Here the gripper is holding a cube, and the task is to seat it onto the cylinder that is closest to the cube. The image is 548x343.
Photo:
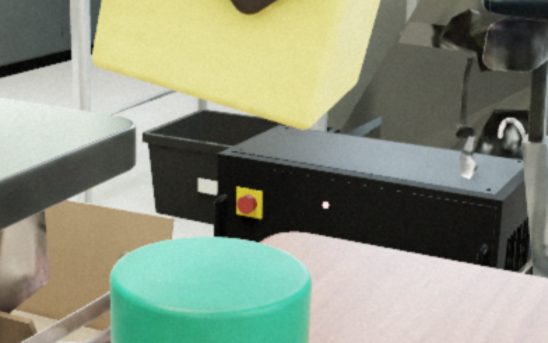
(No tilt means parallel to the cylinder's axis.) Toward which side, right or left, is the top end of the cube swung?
right

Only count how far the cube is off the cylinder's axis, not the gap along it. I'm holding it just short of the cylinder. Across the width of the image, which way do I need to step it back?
To the left.

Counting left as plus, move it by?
2.4 mm

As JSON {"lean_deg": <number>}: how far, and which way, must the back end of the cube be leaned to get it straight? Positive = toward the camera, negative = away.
{"lean_deg": -4}

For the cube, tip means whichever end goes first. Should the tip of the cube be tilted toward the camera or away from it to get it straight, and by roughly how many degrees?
Toward the camera, 4°

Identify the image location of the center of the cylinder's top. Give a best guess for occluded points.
[210, 270]

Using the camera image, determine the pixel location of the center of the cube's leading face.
[229, 78]

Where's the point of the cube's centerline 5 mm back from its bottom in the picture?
[237, 43]

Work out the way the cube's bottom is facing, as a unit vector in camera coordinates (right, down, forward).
[-0.18, 0.92, 0.34]

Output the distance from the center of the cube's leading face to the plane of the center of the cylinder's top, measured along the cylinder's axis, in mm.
28.7 mm

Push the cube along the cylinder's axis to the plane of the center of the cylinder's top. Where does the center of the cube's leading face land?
[226, 271]
